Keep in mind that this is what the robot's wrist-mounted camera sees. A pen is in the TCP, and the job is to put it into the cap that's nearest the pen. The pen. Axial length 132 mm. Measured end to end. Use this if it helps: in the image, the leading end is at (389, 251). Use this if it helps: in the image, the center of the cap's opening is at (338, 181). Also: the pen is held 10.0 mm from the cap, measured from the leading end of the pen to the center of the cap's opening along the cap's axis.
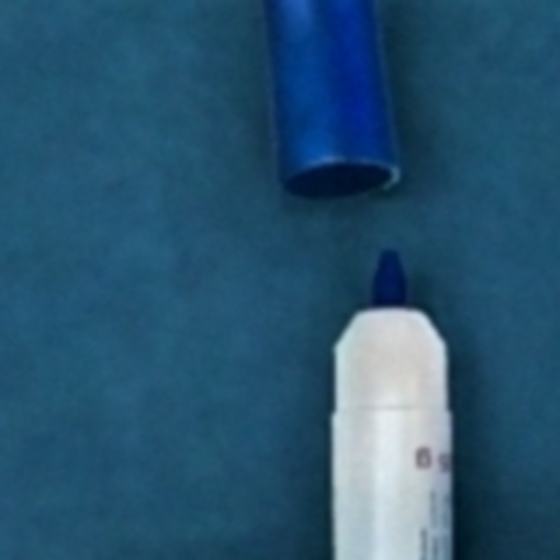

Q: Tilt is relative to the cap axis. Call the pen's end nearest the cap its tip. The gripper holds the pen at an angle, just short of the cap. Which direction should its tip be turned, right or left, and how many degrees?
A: Left, 5.4 degrees
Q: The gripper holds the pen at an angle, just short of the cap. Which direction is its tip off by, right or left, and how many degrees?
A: Right, 5.4 degrees
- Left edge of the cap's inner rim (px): (282, 188)
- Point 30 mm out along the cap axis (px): (364, 415)
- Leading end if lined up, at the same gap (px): (346, 257)
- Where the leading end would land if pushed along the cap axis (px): (380, 175)
